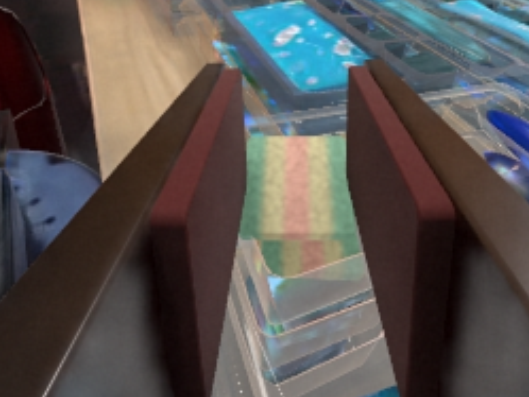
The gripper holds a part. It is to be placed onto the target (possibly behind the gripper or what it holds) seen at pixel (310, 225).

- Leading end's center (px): (296, 187)
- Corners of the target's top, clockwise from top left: (264, 186), (349, 191), (366, 274), (260, 269)
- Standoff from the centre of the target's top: 14.1 mm
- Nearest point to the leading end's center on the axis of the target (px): (319, 177)
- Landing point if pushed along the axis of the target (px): (289, 236)
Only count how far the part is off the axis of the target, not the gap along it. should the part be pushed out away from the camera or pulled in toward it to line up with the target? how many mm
pushed out away from the camera, 3.8 mm
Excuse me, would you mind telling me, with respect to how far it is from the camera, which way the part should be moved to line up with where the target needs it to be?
Farther from the camera
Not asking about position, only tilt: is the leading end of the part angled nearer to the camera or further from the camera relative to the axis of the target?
Further
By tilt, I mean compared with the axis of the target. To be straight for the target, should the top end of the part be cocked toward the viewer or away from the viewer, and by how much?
Away from the viewer, 14.0°
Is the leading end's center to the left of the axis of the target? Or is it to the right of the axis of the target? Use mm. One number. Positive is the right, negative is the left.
-4.1
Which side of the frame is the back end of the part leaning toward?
Left
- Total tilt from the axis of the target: 14.7 degrees
